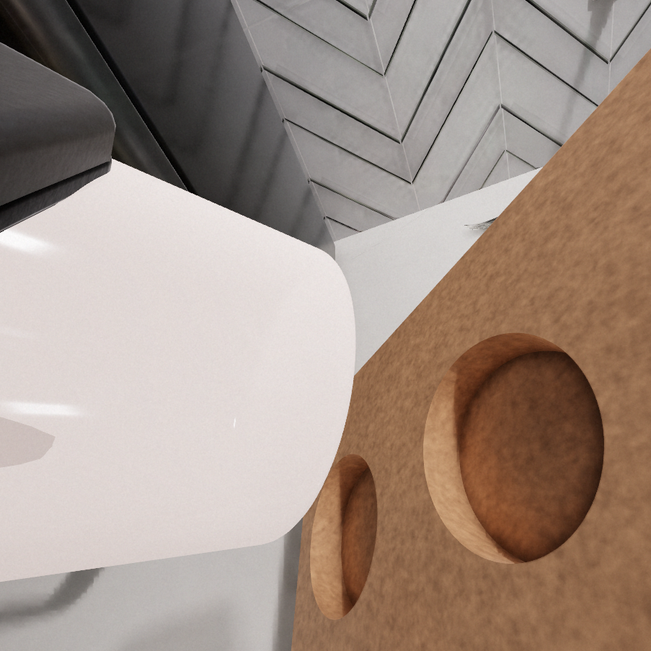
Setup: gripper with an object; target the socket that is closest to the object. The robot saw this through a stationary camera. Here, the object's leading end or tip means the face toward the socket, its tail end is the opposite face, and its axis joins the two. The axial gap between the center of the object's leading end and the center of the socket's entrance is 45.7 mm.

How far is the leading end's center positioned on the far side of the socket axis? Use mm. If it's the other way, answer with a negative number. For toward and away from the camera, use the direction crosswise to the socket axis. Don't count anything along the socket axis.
-0.5

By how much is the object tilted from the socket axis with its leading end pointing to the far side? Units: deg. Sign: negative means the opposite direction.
7

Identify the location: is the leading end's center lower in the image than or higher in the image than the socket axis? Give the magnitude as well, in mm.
2.2 mm lower

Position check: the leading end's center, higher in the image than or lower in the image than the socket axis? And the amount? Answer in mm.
2.2 mm lower

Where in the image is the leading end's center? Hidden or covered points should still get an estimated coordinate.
[291, 383]

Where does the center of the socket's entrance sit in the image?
[490, 433]

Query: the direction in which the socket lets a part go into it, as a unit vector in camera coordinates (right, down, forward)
[0.86, 0.36, 0.38]

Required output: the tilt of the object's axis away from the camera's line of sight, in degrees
69

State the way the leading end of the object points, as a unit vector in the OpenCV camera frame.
[0.82, 0.24, 0.51]

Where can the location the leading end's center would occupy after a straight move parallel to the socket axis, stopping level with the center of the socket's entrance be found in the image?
[490, 443]

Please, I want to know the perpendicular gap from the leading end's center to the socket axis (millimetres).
2.3

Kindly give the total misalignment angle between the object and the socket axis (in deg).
10
